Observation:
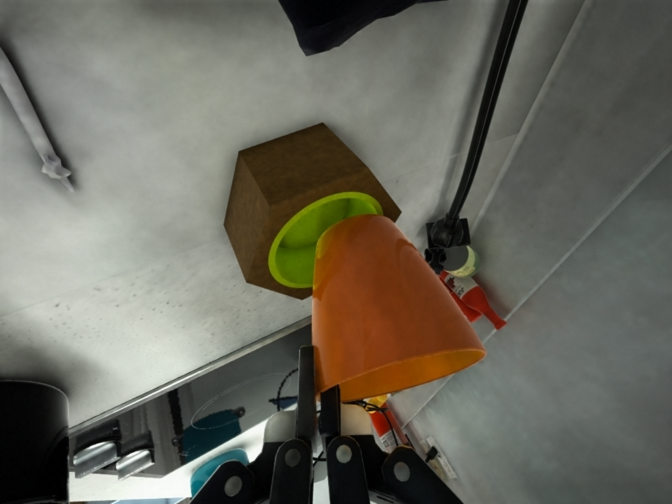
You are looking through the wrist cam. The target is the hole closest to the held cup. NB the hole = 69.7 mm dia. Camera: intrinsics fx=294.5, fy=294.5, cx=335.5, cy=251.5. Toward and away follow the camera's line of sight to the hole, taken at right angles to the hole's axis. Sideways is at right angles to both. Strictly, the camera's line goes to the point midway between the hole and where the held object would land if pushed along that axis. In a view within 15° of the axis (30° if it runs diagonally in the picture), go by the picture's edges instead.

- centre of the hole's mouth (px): (329, 245)
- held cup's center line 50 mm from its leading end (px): (381, 318)
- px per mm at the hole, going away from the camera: 1.0
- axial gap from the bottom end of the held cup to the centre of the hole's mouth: 7 mm
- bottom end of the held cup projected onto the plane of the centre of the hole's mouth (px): (350, 232)
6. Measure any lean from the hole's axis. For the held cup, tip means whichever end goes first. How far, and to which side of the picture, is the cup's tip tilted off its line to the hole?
16° to the right
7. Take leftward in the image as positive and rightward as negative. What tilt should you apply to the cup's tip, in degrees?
16°
